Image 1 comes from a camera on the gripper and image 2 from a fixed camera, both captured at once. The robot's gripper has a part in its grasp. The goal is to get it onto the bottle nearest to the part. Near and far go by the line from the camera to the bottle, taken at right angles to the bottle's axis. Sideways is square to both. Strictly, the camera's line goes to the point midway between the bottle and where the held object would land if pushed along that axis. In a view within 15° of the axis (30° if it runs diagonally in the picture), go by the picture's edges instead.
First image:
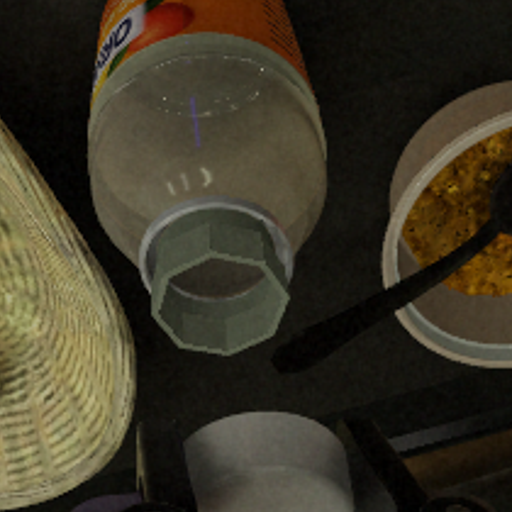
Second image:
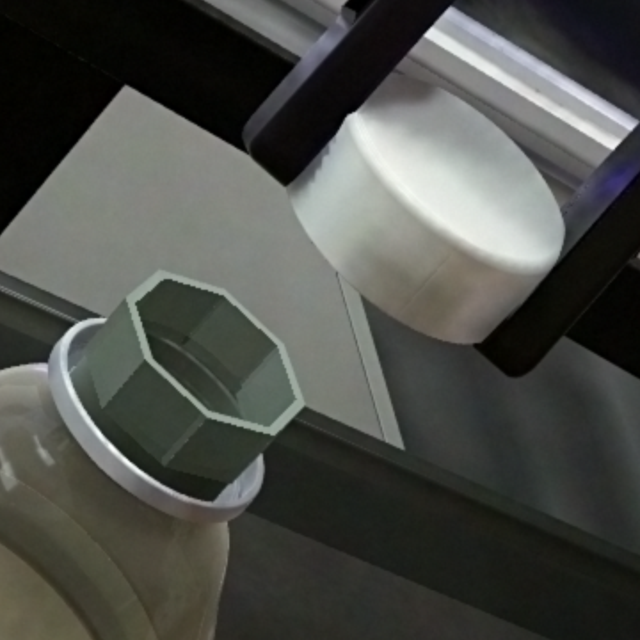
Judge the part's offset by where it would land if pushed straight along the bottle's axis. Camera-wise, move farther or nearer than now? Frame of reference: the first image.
Nearer
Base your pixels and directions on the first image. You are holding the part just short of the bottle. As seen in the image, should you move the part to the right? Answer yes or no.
No
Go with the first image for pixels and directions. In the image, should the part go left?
Yes
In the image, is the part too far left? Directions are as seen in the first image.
No
